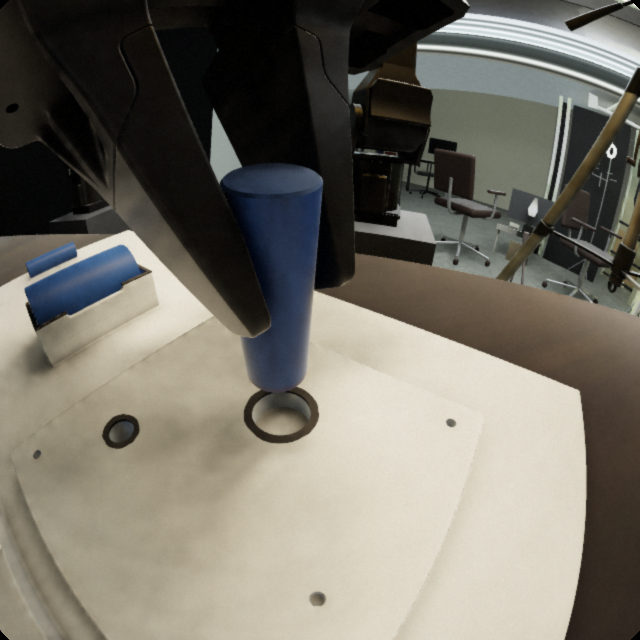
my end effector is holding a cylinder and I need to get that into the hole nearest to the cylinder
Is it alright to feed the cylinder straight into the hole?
Not yet. Swing the cylinder's top 12.3 degrees away from the viewer, pivoting on its lower end. Move the cylinder 2 mm toward the viewer. Then slide it straight in.

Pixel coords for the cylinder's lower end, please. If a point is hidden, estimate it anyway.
[276, 367]

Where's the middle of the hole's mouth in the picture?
[281, 411]

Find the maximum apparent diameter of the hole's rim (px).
59 px

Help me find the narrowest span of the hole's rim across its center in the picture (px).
45 px

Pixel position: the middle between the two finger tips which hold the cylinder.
[298, 303]

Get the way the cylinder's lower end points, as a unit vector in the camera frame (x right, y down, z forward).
[-0.08, 0.70, 0.71]

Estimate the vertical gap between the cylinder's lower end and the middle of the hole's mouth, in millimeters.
16 mm

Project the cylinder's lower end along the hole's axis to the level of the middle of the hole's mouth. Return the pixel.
[279, 406]
